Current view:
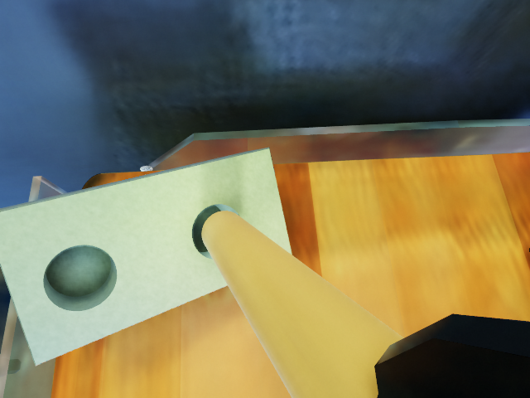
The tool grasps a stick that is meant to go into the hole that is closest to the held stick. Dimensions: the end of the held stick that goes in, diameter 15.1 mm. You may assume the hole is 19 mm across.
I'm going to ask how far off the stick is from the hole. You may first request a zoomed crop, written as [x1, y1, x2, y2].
[100, 90, 330, 320]
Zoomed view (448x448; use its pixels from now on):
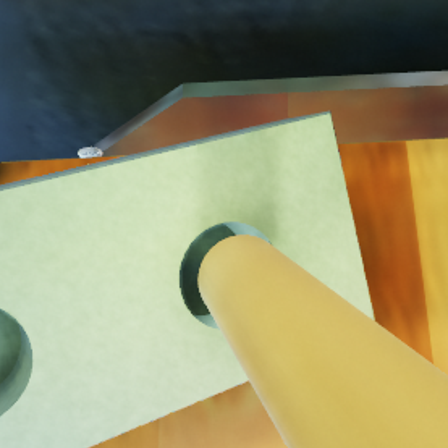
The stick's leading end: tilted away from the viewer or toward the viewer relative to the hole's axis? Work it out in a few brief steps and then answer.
Leading end at (241, 277)
50 mm back along its center line: (334, 385)
If it were straight, that would be at (419, 329)
The difference has a component of 60.2 px toward the viewer
At about 7.61 px/mm, that's 60.2 / 7.61 = 7.9 mm
Its back end leans asin(7.9 / 50) = 9° that way, so its leading end points away from the viewer
Answer: away
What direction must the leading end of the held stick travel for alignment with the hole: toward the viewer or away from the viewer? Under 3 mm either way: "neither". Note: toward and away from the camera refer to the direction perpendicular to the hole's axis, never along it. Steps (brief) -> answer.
Leading end at (241, 277), hole at (231, 276)
Gap along the axis ≈ 3.6 mm
Pushed straight in, it lands at (233, 274)
Its miss has a component of 1.9 px away from the viewer
Scale that way ≈ 5.25 px/mm
Offset = 1.9 / 5.25 = 0.4 mm
Answer: neither
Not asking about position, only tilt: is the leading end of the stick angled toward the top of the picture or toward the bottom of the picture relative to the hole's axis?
up
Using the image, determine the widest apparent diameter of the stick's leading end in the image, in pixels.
88 px
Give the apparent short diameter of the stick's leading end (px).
83 px
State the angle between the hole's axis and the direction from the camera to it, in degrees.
23 degrees
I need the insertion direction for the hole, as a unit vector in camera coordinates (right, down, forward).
[-0.49, -0.03, 0.87]
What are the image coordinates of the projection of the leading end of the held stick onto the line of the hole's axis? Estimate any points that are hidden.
(239, 278)
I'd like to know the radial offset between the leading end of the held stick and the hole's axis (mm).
0.5 mm
